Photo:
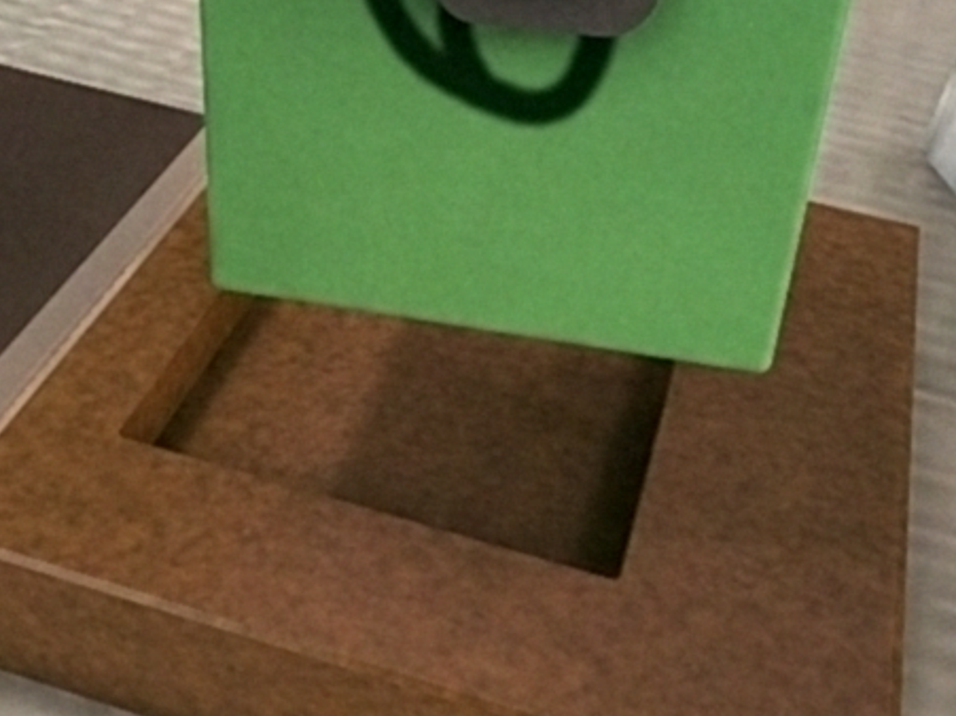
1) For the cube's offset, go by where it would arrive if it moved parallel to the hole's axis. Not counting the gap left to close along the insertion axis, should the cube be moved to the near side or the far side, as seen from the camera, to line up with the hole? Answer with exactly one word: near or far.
far
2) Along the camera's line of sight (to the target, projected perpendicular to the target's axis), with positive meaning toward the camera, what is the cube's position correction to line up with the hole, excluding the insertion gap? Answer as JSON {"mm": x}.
{"mm": -2.1}
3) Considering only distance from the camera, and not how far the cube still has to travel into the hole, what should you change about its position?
Move it farther from the camera
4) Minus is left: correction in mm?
-10.4 mm
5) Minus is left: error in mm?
10.4 mm
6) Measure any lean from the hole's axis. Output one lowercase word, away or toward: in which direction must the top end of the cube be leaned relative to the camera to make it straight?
toward
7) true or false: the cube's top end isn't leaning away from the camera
false
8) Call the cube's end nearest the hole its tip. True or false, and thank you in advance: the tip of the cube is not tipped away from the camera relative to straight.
True
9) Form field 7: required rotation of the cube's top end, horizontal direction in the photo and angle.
Right, 5°
